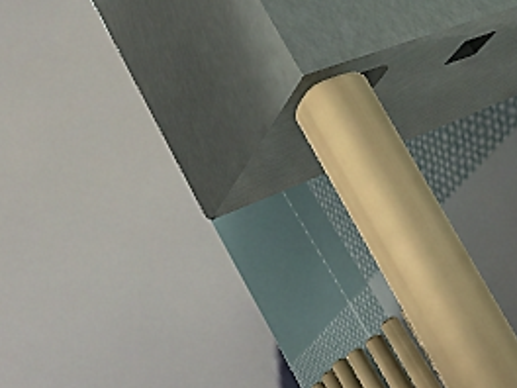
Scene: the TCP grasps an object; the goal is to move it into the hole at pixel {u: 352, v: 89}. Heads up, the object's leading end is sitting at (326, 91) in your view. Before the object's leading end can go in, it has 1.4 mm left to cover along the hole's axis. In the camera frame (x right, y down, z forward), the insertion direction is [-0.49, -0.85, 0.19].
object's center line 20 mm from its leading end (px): (449, 307)
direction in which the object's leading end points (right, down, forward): [-0.48, -0.85, 0.20]
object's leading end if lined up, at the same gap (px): (360, 101)
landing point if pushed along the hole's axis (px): (318, 77)

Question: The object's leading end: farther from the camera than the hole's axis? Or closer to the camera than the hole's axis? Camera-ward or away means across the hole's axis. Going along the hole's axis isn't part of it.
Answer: closer

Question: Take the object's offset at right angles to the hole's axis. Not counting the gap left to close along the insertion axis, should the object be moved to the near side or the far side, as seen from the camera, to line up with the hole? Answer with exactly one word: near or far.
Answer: far

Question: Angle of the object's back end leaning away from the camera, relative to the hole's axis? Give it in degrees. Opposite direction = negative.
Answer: -1

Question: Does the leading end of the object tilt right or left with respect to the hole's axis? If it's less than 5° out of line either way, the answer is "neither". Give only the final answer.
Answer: neither

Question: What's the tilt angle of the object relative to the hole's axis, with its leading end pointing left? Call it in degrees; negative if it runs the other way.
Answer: 0
